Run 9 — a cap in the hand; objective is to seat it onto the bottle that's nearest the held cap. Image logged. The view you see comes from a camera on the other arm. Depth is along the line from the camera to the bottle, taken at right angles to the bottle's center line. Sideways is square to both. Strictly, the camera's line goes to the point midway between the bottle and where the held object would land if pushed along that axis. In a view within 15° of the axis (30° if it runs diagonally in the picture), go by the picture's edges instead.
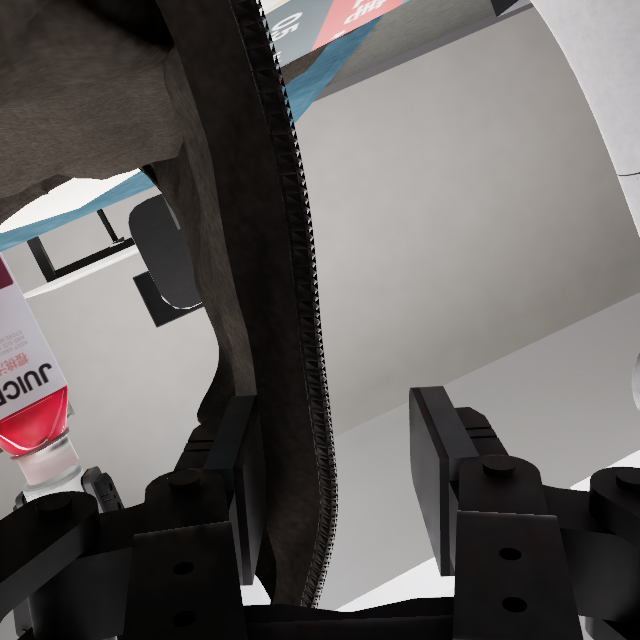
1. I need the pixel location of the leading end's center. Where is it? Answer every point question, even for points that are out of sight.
(51, 475)

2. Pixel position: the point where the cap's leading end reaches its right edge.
(80, 462)

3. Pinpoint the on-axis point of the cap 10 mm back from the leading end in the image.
(56, 488)

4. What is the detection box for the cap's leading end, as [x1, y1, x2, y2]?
[22, 460, 80, 491]

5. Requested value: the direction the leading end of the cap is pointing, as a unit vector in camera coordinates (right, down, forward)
[-0.31, -0.93, -0.21]

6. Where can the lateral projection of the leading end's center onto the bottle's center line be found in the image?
(58, 479)

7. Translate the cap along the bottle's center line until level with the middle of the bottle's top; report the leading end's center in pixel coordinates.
(47, 467)

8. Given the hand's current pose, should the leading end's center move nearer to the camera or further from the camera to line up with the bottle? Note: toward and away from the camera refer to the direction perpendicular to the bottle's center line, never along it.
nearer

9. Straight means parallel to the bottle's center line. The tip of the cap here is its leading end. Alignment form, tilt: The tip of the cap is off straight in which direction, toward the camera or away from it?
The tip is off straight by 5° toward the camera.

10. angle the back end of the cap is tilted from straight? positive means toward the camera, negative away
-5°

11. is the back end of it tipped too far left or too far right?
left

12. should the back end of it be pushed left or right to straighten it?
right
